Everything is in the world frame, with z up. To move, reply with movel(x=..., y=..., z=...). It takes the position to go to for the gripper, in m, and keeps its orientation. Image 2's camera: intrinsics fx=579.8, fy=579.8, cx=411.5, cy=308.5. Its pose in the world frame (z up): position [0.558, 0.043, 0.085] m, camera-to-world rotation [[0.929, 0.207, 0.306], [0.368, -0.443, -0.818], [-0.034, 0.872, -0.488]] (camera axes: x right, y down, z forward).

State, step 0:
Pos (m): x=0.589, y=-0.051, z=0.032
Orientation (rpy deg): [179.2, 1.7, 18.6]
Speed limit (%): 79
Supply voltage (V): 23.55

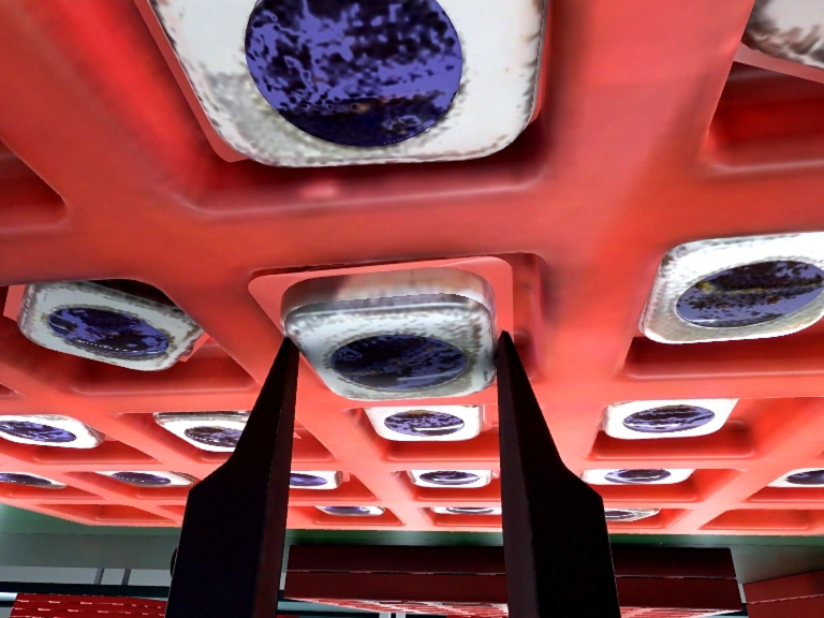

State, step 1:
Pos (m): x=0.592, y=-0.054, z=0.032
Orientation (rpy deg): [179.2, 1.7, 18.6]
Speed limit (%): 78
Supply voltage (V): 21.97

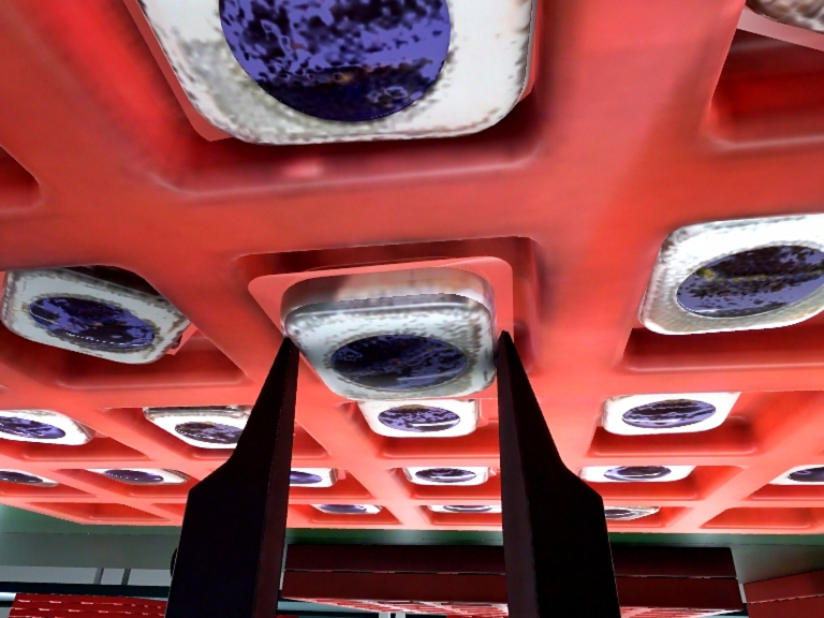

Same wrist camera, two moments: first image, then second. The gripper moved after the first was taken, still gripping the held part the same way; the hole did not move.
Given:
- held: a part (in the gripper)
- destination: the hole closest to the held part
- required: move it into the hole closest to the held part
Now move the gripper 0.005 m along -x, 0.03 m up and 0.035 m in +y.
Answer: movel(x=0.587, y=-0.019, z=0.062)

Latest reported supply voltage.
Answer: 21.97 V
